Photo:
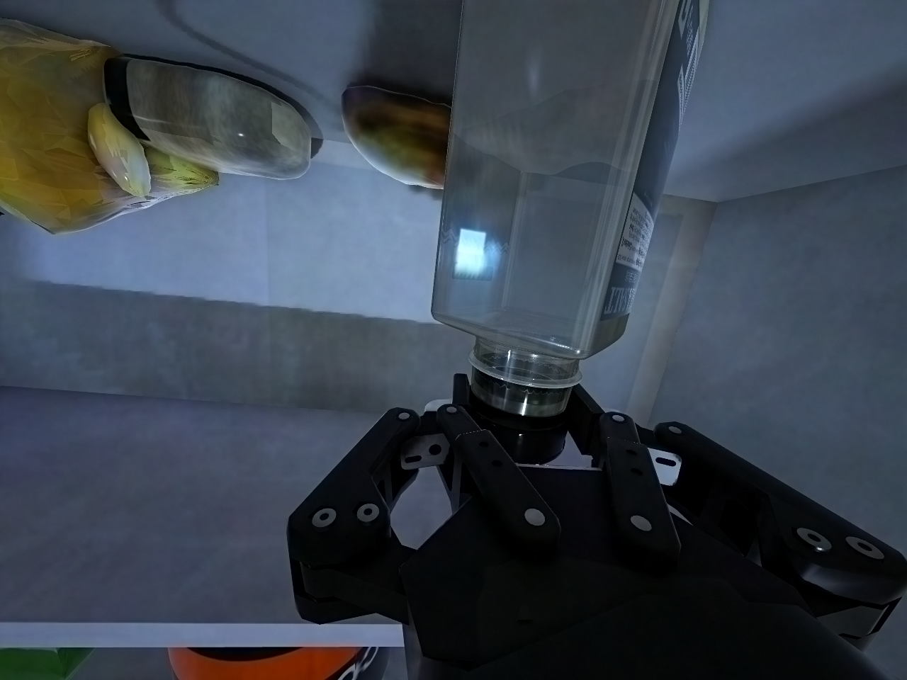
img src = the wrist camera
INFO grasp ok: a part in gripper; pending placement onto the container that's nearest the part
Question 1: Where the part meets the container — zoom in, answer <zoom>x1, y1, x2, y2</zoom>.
<zoom>440, 320, 620, 500</zoom>
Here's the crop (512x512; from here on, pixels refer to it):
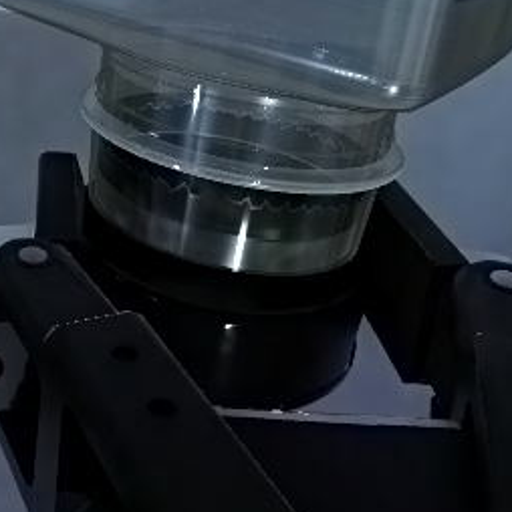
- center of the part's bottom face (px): (217, 225)
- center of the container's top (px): (219, 207)
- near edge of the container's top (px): (208, 267)
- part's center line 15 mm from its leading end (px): (205, 296)
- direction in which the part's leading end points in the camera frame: [0.08, -0.95, -0.31]
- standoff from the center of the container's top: 3.6 mm
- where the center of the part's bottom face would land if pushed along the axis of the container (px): (220, 208)

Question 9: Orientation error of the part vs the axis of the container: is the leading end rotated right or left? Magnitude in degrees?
left, 1°

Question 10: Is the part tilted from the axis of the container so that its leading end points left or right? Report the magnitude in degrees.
left, 1°

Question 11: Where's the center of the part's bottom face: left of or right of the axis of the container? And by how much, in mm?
right, 0.2 mm

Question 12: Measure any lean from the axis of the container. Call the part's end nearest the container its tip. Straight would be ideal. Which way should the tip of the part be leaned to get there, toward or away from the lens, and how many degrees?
Away from the lens, 4°

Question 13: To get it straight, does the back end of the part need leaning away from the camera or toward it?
Toward the camera
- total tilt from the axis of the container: 4°
